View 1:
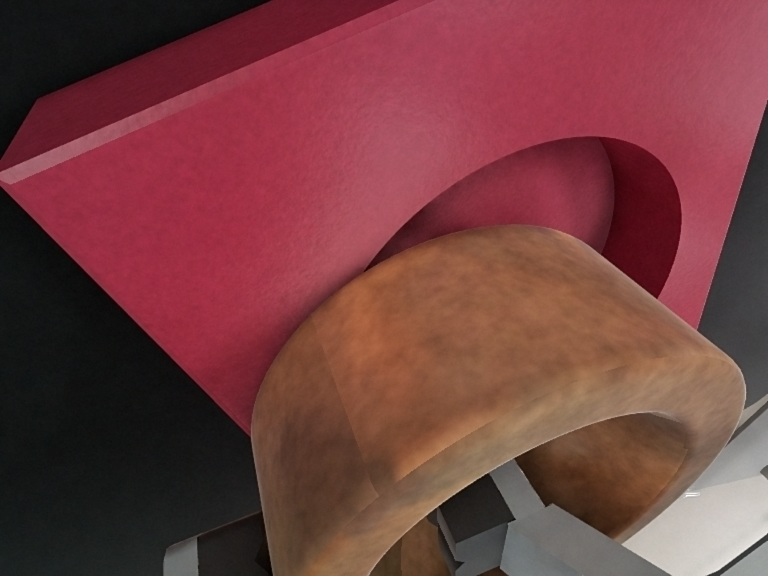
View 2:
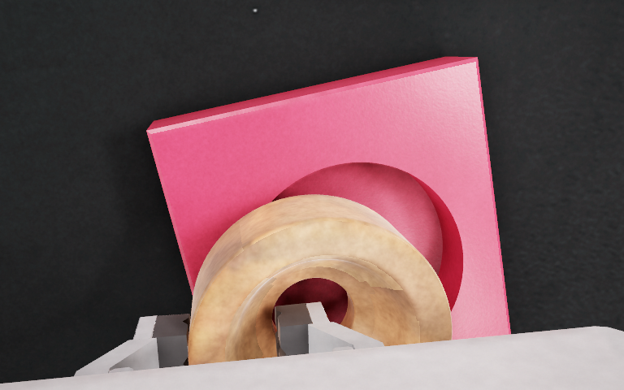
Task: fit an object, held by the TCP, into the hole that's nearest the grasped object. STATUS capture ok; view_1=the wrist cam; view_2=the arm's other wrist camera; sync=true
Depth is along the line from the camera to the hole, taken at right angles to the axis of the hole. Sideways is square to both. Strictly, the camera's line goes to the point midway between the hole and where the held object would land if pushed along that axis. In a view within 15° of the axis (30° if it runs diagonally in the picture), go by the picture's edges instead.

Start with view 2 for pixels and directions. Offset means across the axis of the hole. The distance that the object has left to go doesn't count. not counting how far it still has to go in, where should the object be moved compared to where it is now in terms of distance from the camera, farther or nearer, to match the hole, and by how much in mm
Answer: nearer, 0.8 mm
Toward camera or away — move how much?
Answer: 0.8 mm toward the camera.
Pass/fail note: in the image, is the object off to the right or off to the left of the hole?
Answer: Off to the left
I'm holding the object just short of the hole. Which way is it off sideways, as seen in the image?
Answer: Left.
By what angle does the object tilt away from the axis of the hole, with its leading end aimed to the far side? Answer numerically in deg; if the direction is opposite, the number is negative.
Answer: 1
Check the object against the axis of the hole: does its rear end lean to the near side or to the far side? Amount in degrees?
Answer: 1 deg to the near side
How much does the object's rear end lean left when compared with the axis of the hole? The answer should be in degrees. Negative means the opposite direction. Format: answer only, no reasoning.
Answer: 1
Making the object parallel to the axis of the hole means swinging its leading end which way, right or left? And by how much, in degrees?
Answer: 1 deg left
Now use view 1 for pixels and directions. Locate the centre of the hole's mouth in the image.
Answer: (515, 330)
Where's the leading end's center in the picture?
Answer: (445, 388)
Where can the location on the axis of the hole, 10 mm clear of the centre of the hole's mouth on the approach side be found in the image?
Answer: (545, 365)
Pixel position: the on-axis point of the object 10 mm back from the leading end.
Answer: (468, 427)
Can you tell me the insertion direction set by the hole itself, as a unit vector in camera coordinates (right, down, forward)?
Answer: [-0.36, -0.58, 0.73]
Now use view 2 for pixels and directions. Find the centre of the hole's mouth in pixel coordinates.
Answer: (355, 275)
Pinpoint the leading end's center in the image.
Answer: (309, 304)
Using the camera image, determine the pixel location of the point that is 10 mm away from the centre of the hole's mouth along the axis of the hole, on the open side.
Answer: (362, 286)
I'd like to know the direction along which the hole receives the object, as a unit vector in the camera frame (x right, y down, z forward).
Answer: [-0.18, -0.23, 0.96]
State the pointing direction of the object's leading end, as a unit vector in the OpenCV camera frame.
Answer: [-0.16, -0.23, 0.96]
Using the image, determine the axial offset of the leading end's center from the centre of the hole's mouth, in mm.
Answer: 0.8
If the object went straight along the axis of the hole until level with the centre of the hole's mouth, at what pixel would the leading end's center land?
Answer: (308, 303)
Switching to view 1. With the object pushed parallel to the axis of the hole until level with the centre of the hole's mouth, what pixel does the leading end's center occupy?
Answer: (443, 385)
